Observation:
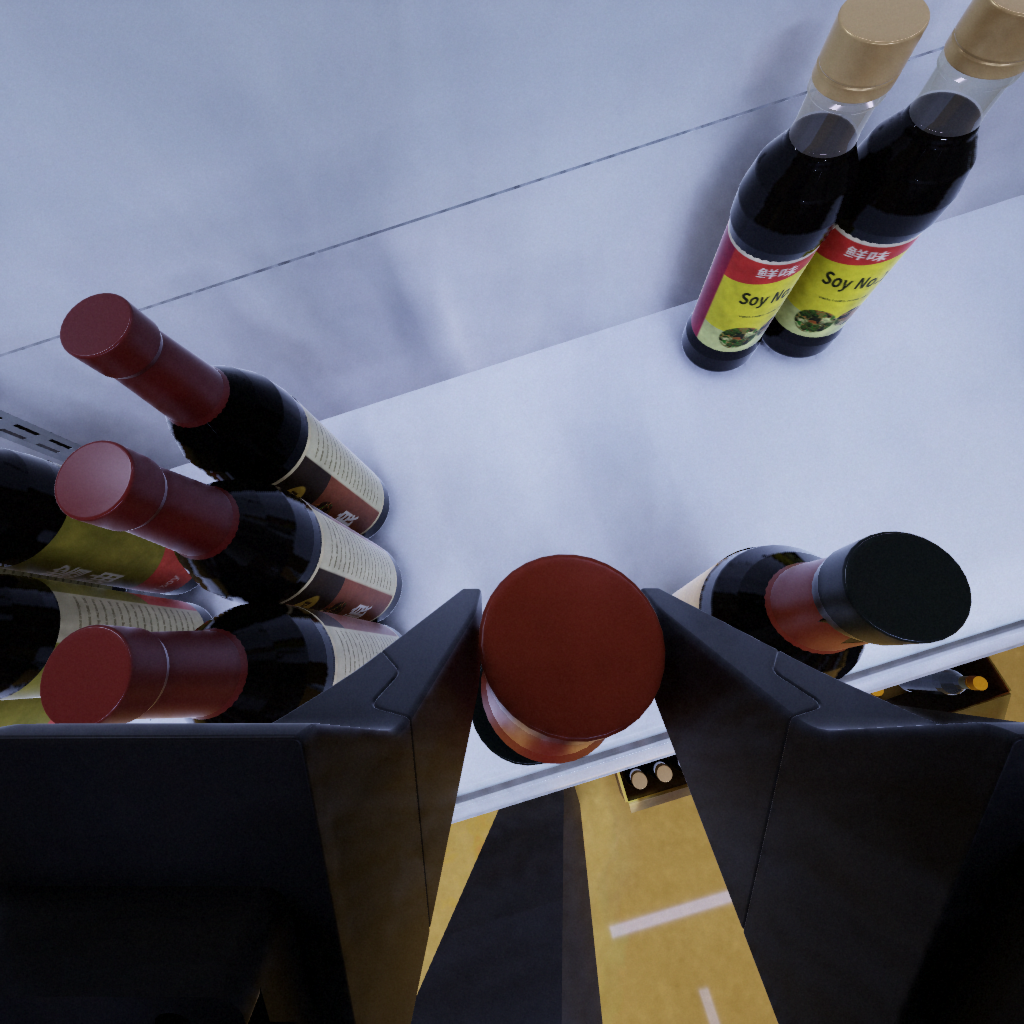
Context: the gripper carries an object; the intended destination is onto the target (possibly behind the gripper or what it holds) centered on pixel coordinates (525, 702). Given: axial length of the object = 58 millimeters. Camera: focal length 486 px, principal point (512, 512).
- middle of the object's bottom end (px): (550, 685)
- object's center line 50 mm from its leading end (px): (567, 643)
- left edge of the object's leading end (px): (480, 684)
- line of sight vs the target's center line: 6 deg
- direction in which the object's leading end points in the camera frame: [0.00, 0.47, 0.88]
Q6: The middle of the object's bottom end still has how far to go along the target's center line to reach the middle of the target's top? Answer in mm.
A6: Hard to tell when looking along the axis: roughly 0 to 14 mm. A look from the side would help.
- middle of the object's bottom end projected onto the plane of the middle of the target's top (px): (550, 684)
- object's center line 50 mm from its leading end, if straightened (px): (542, 700)
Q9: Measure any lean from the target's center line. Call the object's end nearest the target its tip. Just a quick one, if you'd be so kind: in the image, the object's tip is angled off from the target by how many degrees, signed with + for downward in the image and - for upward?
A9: +12°
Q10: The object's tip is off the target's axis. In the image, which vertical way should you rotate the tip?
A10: Up
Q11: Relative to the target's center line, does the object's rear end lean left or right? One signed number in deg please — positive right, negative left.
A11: 6
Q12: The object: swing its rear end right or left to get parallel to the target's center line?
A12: left
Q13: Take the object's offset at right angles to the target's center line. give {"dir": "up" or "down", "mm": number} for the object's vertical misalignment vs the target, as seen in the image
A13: {"dir": "up", "mm": 5}
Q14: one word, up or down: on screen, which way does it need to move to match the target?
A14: down
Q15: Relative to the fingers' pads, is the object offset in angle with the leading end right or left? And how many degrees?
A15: 0 deg
